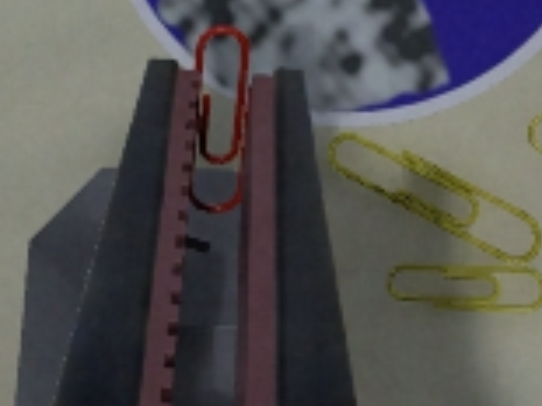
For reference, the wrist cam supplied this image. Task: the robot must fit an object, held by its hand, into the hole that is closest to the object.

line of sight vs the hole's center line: 53.8 degrees
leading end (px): (213, 211)
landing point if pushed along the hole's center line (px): (201, 288)

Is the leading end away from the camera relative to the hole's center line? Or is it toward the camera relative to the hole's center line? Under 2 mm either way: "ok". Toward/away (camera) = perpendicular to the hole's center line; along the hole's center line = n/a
toward

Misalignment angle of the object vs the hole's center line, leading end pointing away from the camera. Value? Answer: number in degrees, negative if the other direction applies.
+8.3

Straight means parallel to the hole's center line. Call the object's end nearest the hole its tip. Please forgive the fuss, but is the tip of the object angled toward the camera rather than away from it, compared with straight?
No
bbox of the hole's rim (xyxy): [149, 225, 211, 252]
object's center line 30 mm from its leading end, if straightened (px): (240, 33)
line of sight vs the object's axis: 47.0 degrees
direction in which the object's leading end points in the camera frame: [-0.10, 0.88, 0.46]

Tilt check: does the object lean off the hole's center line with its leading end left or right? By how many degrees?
right, 2.7 degrees

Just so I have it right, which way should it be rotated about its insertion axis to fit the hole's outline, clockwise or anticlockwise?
Clockwise
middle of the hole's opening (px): (180, 238)
